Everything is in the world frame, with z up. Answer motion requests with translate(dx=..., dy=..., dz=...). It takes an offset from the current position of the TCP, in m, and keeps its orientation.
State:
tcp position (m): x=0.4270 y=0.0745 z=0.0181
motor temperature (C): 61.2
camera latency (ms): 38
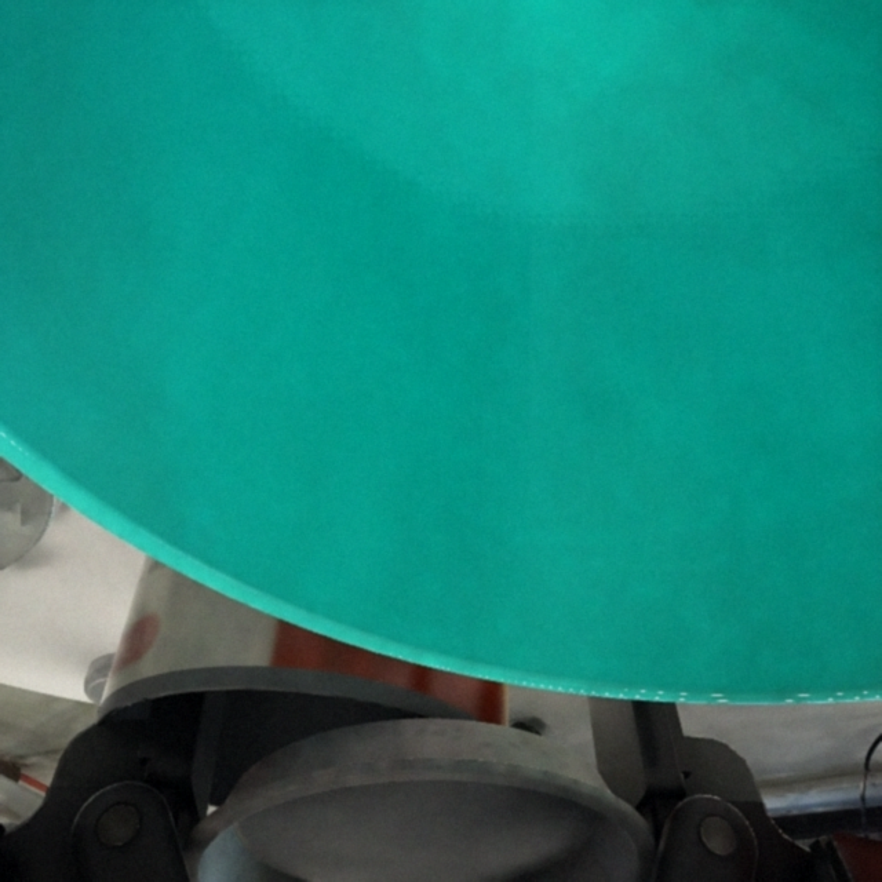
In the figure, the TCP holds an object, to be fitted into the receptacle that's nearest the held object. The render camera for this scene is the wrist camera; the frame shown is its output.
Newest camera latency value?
38 ms
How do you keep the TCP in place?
translate(dx=0.0000, dy=0.0000, dz=0.0000)
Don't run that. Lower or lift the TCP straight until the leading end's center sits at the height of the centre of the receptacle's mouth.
translate(dx=0.0000, dy=0.0000, dz=-0.0058)
